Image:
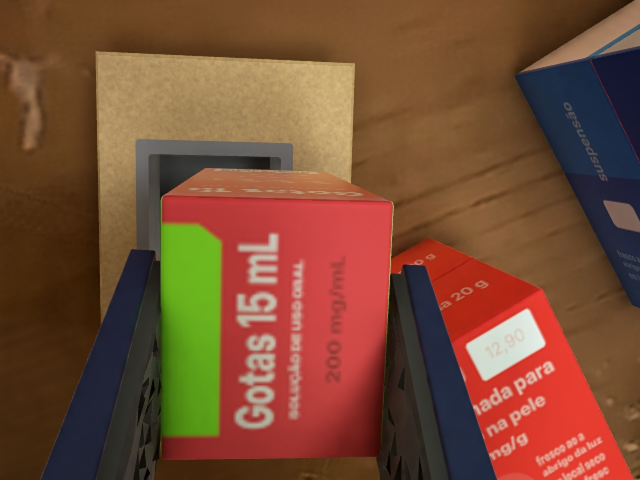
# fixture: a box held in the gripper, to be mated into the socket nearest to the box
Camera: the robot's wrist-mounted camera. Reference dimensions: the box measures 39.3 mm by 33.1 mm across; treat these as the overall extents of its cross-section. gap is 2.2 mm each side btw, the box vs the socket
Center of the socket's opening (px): (215, 231)
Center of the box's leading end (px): (264, 241)
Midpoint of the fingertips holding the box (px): (275, 323)
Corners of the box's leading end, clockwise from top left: (203, 167), (327, 171), (322, 312), (202, 311)
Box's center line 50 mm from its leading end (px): (269, 279)
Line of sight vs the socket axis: 8 degrees
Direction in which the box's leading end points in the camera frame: [-0.10, -0.15, 0.98]

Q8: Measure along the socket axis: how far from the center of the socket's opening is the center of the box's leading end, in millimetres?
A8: Unclear from nearly end-on: about 8 to 28 mm. A look from the side would settle it.
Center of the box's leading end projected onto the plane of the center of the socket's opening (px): (260, 234)
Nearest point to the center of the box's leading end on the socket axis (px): (215, 238)

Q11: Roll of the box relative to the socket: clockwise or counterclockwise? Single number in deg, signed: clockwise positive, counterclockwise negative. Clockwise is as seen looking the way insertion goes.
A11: 0

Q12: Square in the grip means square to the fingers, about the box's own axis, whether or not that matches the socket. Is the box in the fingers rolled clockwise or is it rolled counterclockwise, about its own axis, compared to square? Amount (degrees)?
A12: Counterclockwise, 2 degrees

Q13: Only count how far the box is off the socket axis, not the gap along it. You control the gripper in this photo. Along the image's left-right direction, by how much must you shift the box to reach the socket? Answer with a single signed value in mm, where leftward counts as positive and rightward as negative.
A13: +13 mm

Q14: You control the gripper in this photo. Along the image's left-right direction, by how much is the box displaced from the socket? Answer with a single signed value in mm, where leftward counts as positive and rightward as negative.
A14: -13 mm

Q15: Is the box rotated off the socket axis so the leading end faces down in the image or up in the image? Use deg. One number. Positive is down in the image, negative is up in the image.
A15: 0

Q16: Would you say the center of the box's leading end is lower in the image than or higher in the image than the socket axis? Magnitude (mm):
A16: Lower, 1 mm

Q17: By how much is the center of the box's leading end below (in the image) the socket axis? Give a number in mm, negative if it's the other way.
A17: +1

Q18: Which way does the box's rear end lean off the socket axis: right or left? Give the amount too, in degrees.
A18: Left, 3 degrees

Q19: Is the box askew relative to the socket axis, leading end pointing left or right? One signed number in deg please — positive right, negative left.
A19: +3
